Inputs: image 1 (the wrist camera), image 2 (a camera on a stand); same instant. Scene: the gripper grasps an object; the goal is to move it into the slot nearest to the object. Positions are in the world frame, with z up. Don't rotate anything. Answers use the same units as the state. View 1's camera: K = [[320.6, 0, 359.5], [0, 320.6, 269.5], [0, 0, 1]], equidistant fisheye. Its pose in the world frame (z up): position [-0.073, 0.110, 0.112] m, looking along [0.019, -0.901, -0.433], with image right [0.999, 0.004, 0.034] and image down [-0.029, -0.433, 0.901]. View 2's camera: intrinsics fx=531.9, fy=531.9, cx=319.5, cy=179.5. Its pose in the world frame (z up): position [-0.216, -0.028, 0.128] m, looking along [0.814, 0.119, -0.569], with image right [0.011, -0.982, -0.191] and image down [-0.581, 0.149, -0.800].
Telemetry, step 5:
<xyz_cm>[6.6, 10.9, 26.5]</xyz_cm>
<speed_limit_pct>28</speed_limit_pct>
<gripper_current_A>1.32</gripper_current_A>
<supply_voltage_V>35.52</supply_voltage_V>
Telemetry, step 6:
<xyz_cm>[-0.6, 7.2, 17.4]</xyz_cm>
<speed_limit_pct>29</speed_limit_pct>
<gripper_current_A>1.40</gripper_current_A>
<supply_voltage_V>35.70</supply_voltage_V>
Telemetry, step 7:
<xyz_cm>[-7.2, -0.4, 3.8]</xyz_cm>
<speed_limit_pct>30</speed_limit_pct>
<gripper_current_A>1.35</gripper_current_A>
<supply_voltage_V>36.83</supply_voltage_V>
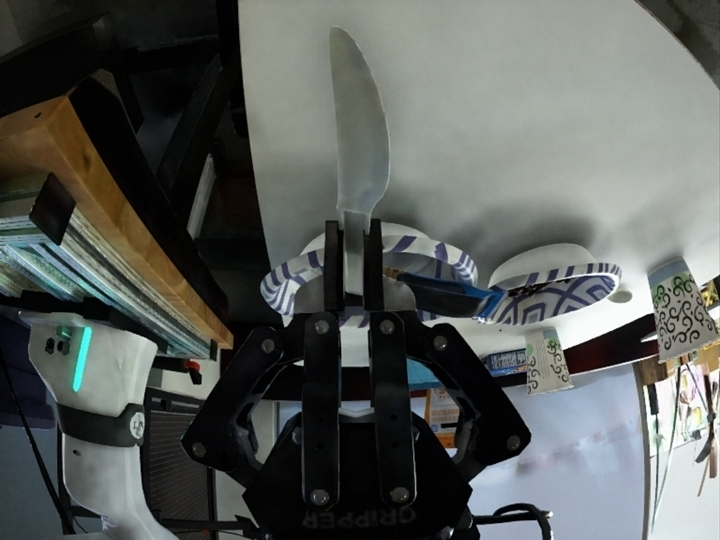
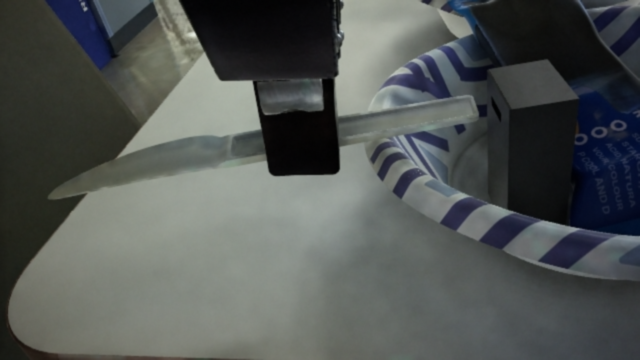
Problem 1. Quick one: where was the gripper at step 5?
[6.6, 10.9, 26.5]
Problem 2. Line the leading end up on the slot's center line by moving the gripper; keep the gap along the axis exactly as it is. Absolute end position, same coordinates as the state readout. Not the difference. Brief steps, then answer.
Now at [-7.2, -0.4, 3.8]
Move by [0.0, 0.0, -0.2]
x: -7.2 + 0.0 = -7.2
y: -0.4 + 0.0 = -0.4
z: 3.8 - 0.2 = 3.6
=> [-7.2, -0.4, 3.6]
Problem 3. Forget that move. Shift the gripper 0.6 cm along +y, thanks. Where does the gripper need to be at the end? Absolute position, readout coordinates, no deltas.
[-7.2, 0.2, 3.8]
